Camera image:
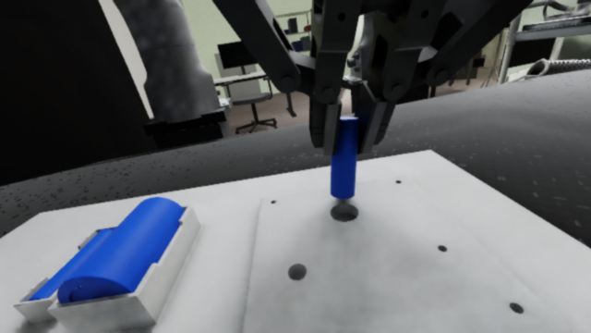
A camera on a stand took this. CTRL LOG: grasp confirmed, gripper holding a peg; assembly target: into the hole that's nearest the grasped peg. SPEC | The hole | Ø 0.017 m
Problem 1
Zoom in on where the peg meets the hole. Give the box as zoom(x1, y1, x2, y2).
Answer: zoom(280, 110, 420, 250)
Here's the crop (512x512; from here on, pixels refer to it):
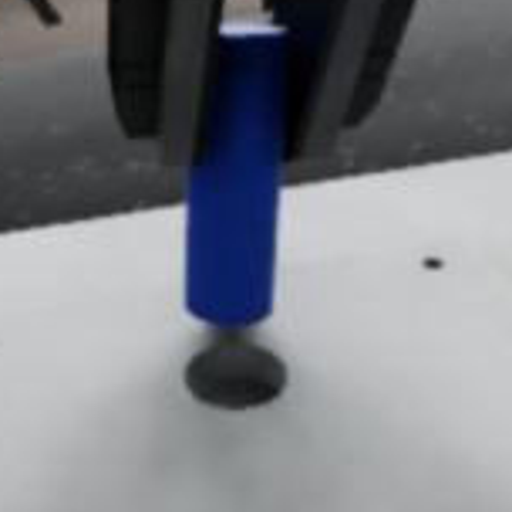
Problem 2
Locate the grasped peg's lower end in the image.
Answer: (228, 308)
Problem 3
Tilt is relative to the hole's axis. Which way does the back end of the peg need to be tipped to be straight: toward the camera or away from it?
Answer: The back end needs to be tipped toward the camera.
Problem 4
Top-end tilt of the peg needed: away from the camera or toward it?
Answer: The top end needs tilting 10° toward the camera.
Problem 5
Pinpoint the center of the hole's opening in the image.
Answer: (234, 374)
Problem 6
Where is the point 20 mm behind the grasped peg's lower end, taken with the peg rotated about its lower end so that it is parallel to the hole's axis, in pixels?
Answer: (221, 209)
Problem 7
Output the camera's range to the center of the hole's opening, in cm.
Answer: 14.7 cm
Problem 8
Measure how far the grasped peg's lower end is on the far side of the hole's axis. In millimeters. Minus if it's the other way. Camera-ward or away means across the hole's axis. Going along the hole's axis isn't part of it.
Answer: 11
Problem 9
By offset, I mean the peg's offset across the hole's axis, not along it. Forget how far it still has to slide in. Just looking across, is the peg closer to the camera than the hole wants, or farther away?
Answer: farther away
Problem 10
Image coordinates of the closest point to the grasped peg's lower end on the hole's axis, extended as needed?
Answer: (232, 346)
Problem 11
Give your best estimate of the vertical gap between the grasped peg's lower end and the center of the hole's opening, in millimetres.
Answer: 6
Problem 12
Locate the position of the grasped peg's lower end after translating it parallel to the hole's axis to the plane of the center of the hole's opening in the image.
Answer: (230, 334)
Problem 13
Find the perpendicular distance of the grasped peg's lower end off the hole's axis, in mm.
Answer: 11
